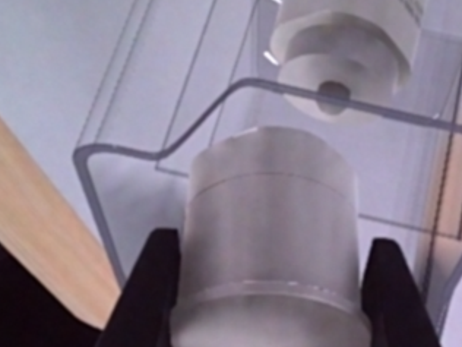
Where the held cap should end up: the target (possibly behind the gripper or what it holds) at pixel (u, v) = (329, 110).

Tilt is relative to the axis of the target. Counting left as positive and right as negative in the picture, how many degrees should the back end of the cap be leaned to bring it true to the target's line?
11°
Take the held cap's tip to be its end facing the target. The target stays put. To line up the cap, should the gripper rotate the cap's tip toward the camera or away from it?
Rotate the tip 9° toward the camera.
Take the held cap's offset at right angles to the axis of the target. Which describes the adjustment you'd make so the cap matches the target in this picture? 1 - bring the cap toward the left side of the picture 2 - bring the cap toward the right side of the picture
2
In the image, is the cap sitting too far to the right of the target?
No
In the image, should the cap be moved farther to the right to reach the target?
Yes
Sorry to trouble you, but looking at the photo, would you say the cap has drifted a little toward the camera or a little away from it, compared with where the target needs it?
toward
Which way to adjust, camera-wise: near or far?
Far.
